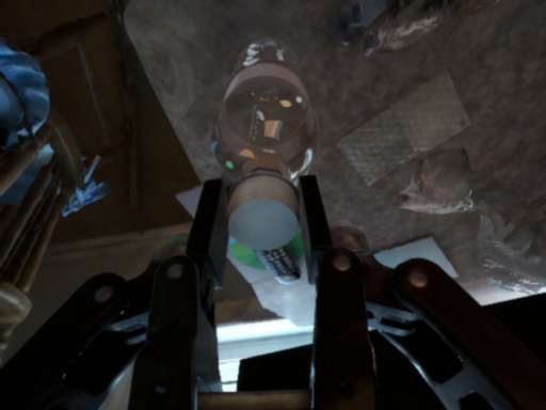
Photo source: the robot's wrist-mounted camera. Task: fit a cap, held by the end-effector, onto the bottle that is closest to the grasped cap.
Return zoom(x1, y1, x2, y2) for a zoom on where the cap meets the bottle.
zoom(210, 140, 330, 260)
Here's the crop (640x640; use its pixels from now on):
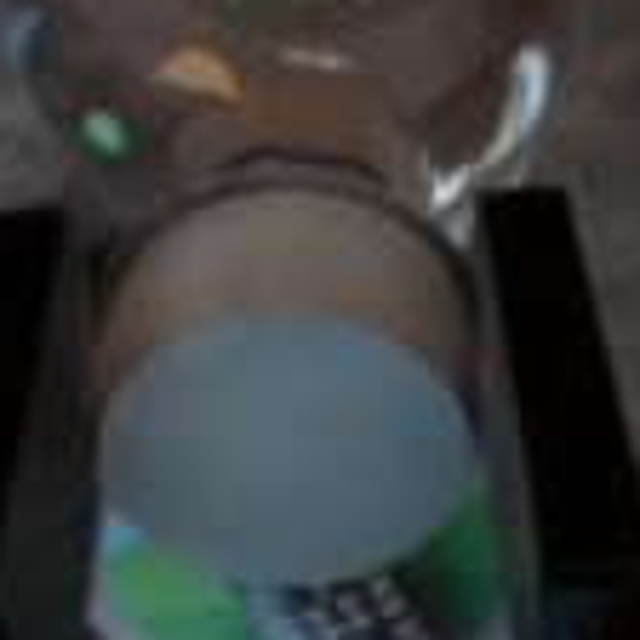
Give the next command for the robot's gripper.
Move the cap 3.2 mm away from the camera. Then slide it straight on.
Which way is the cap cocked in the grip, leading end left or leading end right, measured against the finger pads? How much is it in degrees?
0°
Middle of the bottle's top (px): (290, 258)
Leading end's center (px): (289, 326)
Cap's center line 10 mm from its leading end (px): (286, 410)
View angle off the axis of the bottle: 37°
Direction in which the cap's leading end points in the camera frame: [0.00, -0.63, 0.78]
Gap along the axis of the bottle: 13.3 mm
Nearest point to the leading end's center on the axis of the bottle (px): (287, 357)
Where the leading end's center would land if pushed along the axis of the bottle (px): (292, 229)
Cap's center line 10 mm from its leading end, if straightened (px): (286, 412)
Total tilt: 1°
